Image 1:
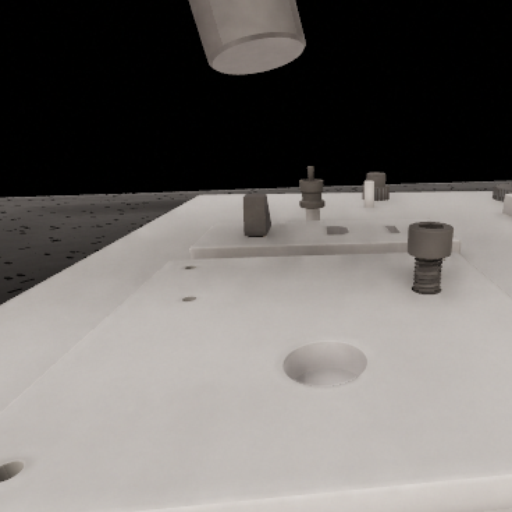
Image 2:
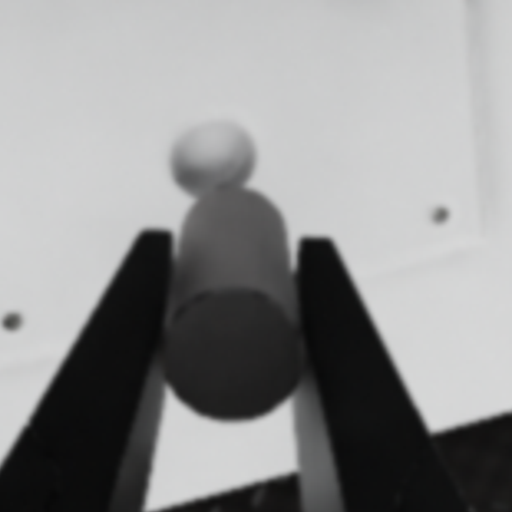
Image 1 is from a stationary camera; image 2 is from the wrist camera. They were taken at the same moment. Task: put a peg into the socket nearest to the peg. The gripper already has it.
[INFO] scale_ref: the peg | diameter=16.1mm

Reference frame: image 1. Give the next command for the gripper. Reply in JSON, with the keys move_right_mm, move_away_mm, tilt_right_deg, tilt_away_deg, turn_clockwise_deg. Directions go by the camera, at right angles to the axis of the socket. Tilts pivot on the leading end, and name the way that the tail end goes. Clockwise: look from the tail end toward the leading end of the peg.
{"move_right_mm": 8.4, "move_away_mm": -6.6, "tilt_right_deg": 13, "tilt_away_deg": -8, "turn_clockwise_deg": 0}
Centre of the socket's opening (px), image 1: x=325, y=360
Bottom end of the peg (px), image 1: x=259, y=57
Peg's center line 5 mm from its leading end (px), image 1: x=249, y=23
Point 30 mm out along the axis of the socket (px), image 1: x=319, y=215
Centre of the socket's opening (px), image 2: x=213, y=158
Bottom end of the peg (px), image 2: x=233, y=237
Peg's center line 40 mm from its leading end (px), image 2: x=232, y=328
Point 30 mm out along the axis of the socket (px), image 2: x=253, y=208
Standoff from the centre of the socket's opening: 55 mm
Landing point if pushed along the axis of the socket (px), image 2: x=164, y=138
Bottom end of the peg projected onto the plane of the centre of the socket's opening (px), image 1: x=284, y=348
